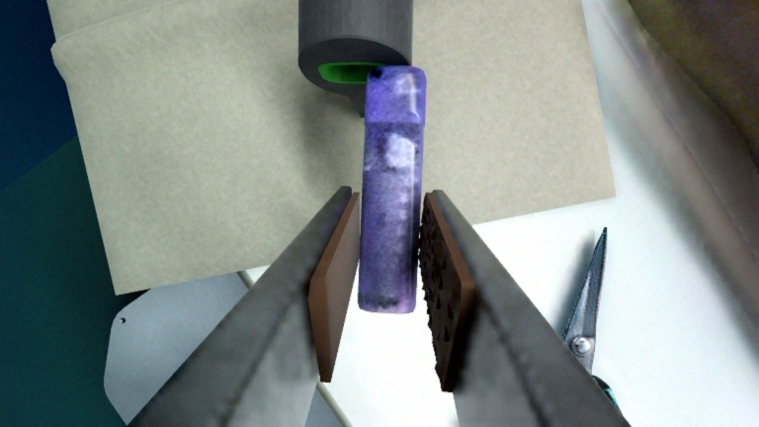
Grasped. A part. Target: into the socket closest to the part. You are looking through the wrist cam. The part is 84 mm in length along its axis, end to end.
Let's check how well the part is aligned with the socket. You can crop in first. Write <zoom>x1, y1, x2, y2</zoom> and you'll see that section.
<zoom>260, 20, 540, 300</zoom>
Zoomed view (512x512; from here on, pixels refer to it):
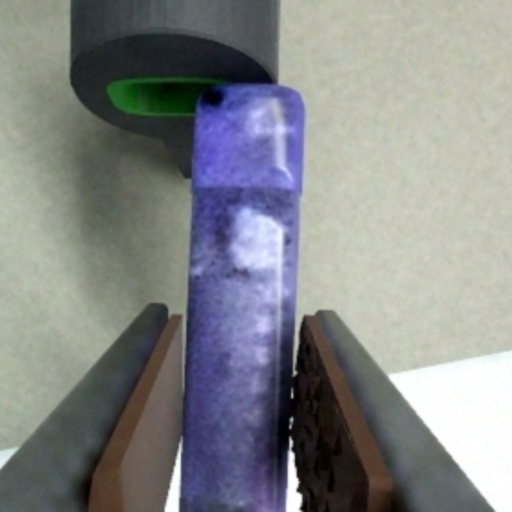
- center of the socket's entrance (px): (176, 98)
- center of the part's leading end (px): (250, 95)
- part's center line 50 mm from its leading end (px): (239, 355)
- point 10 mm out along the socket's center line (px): (175, 149)
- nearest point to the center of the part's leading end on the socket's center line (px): (175, 103)
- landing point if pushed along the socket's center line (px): (250, 90)
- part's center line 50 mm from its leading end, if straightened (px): (244, 355)
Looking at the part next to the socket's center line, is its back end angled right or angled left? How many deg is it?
left, 1 deg
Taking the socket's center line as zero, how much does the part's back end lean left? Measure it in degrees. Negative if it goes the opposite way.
1
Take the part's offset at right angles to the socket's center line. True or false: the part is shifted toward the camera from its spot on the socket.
True
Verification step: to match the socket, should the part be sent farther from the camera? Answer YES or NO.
YES
